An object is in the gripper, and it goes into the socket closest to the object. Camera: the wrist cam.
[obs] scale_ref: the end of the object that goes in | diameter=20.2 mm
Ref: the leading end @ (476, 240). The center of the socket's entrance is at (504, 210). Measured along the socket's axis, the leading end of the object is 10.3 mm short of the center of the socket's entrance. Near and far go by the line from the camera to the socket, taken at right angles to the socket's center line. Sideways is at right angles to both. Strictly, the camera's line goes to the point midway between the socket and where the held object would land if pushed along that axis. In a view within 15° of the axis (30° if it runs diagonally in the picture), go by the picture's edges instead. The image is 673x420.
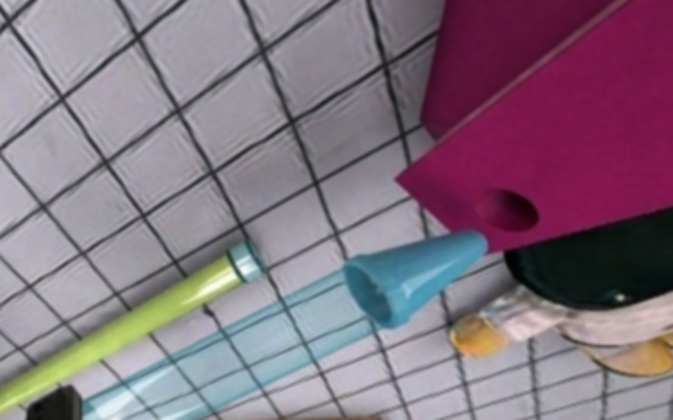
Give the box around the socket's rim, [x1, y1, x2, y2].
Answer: [473, 188, 538, 232]

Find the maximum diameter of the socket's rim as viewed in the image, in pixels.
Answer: 67

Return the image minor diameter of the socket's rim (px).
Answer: 40

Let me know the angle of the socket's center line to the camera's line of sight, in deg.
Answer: 52

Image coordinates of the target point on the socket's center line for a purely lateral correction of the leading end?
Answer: (483, 228)

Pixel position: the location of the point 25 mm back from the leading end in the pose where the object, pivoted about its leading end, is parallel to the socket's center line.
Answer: (428, 281)

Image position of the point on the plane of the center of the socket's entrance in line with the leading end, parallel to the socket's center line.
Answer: (496, 223)

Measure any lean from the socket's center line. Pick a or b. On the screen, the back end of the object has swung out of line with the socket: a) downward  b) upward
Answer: b

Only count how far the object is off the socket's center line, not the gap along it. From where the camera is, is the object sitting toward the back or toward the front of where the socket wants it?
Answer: back

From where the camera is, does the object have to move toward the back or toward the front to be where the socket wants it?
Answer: front

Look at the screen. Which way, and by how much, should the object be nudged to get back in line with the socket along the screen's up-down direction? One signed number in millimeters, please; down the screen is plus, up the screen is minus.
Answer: -1.5 mm
